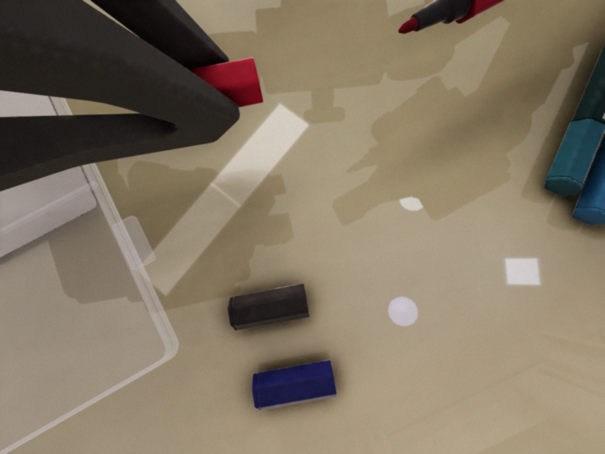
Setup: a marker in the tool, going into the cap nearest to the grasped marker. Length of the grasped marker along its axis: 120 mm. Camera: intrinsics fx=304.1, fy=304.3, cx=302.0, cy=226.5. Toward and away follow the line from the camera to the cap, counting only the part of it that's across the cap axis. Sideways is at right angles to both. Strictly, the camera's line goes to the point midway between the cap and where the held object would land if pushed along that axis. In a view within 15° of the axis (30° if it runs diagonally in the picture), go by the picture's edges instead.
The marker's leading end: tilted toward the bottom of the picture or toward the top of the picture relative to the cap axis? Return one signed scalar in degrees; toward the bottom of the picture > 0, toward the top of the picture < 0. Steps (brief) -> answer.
Leading end at (398, 31)
10 mm back along its center line: (433, 13)
If it were straight, that would be at (438, 23)
The difference has a component of 11.8 px toward the top of the picture
At about 4.91 px/mm, that's 11.8 / 4.91 = 2.4 mm
Its tail end leans asin(2.4 / 10) = 14° that way, so its leading end points toward the bottom of the picture
Answer: 14
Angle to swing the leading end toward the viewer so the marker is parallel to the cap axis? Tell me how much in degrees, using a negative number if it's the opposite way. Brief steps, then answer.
Leading end at (398, 31)
10 mm back along its center line: (433, 13)
If it were straight, that would be at (438, 23)
The difference has a component of 3.5 px away from the viewer
At about 2.28 px/mm, that's 3.5 / 2.28 = 1.5 mm
Its tail end leans asin(1.5 / 10) = 9° that way, so its leading end points toward the viewer
Answer: -9
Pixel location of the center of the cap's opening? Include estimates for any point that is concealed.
(258, 80)
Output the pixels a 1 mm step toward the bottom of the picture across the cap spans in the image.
4.4
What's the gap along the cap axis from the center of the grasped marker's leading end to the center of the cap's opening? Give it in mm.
35.3 mm
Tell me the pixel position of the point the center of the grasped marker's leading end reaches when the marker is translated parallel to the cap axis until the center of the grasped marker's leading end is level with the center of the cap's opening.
(254, 60)
